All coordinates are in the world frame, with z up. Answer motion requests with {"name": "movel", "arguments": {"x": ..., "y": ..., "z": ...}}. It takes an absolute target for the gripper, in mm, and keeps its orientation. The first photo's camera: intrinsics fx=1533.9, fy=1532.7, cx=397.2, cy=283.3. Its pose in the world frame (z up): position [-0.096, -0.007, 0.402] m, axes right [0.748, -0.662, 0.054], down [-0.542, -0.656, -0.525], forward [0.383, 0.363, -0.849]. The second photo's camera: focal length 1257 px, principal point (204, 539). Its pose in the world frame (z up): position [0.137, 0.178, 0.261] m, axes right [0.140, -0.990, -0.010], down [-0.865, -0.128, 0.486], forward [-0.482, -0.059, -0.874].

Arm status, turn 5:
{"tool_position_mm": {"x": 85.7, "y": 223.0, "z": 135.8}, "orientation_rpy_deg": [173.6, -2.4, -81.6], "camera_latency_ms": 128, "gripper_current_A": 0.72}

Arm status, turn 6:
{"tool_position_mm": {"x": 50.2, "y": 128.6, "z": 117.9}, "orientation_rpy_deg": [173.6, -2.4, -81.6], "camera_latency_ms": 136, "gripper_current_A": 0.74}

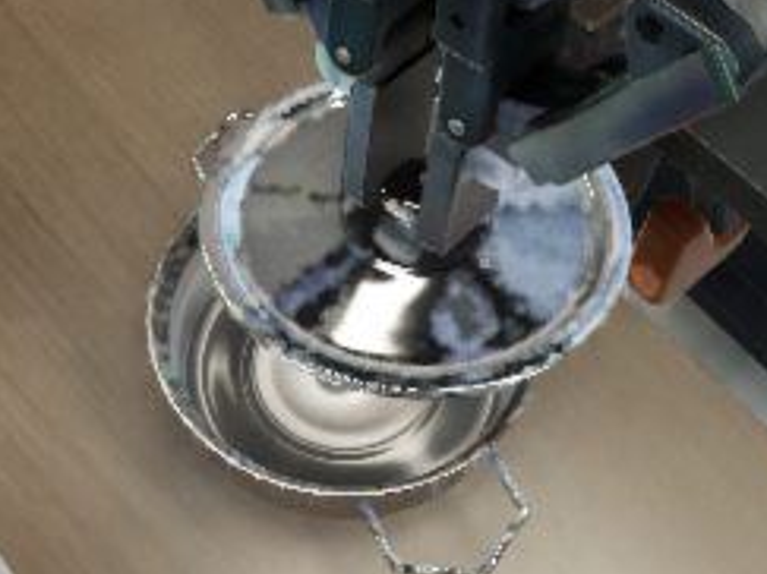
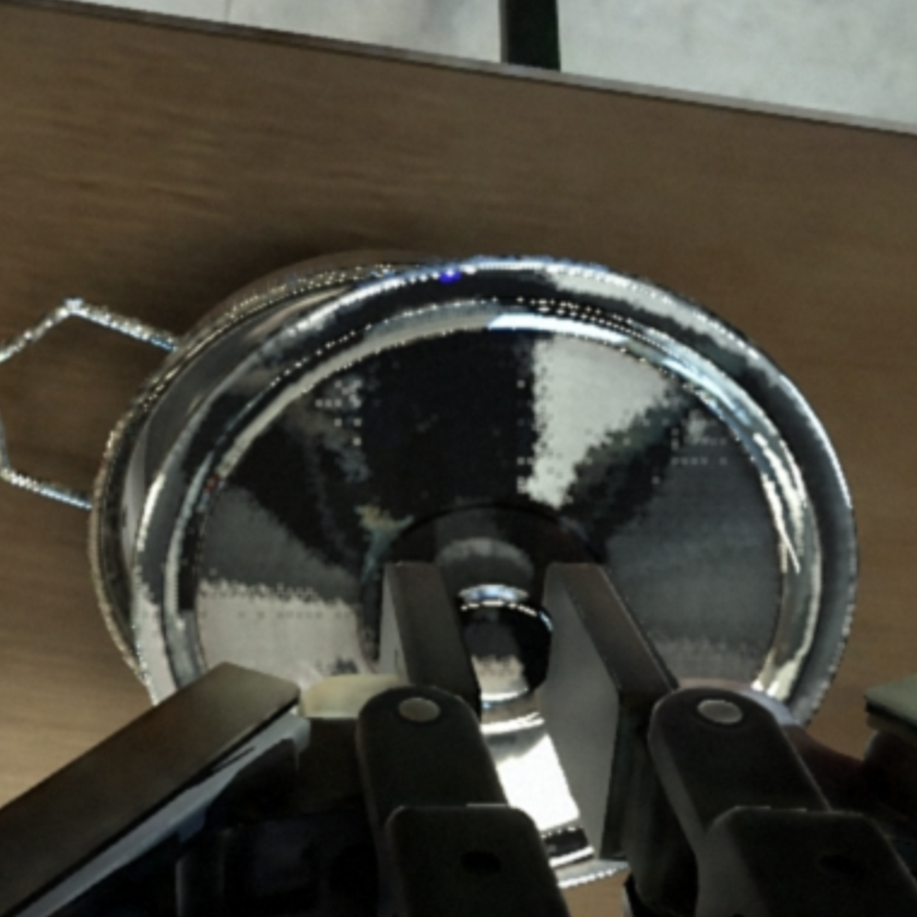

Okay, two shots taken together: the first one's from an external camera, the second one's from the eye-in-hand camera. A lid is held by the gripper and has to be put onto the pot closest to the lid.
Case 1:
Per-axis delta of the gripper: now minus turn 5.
{"x": -35.5, "y": -94.4, "z": -17.9}
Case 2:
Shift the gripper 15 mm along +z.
{"name": "movel", "arguments": {"x": 50.2, "y": 128.6, "z": 132.9}}
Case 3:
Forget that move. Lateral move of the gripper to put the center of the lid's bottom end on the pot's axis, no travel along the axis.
{"name": "movel", "arguments": {"x": 37.7, "y": 136.2, "z": 117.9}}
